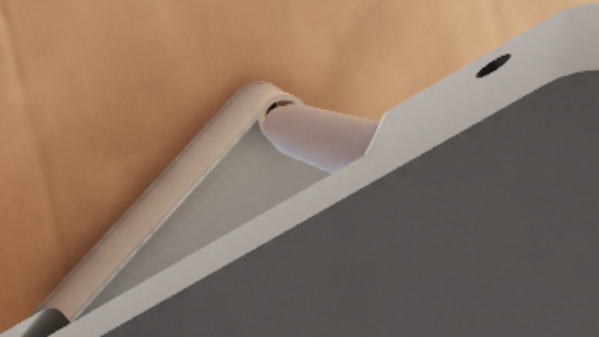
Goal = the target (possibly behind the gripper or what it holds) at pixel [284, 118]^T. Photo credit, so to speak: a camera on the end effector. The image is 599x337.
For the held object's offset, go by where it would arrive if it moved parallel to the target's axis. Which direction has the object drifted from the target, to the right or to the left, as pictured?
It has drifted to the left.

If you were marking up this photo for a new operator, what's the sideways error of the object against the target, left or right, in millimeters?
Left, 3.9 mm

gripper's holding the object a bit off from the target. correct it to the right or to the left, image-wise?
to the right

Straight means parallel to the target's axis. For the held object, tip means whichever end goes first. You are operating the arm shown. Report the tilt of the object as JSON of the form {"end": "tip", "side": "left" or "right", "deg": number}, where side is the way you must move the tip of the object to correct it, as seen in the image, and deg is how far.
{"end": "tip", "side": "right", "deg": 2}

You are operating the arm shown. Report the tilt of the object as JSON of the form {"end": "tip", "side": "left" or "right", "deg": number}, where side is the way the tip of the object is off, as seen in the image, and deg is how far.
{"end": "tip", "side": "left", "deg": 2}

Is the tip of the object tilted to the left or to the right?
The tip is tilted to the left.
